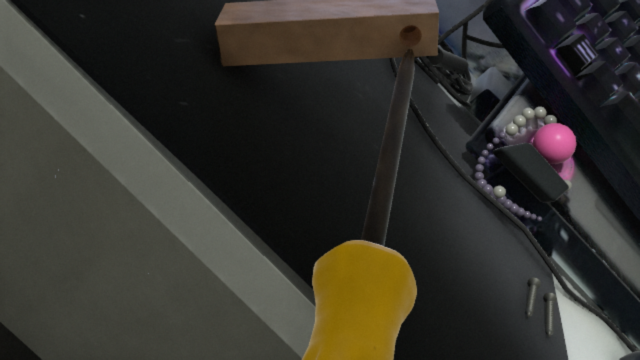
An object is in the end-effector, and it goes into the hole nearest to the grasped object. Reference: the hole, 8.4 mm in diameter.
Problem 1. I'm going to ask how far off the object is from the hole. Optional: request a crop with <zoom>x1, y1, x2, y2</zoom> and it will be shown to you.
<zoom>370, 0, 470, 100</zoom>
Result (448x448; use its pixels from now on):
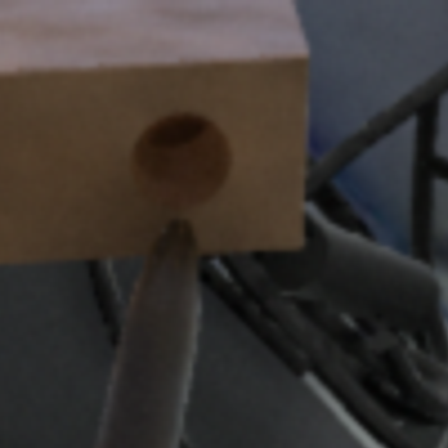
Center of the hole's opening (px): (181, 161)
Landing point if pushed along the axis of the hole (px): (180, 222)
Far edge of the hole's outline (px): (189, 208)
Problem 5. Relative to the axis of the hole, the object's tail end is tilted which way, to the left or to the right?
Left
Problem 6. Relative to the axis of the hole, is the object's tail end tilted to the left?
Yes
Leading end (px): (181, 225)
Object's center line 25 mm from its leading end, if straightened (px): (204, 354)
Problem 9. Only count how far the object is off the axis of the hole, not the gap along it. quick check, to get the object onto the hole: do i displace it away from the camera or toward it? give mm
toward the camera, 5.3 mm
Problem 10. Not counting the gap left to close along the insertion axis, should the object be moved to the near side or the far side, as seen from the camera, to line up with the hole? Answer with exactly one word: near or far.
near
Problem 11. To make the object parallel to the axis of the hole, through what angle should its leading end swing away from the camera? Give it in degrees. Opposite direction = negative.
3.5
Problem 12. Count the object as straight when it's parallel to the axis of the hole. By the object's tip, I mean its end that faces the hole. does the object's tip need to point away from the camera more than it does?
yes
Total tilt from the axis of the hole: 10.9 deg
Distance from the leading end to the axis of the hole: 0.0054 m
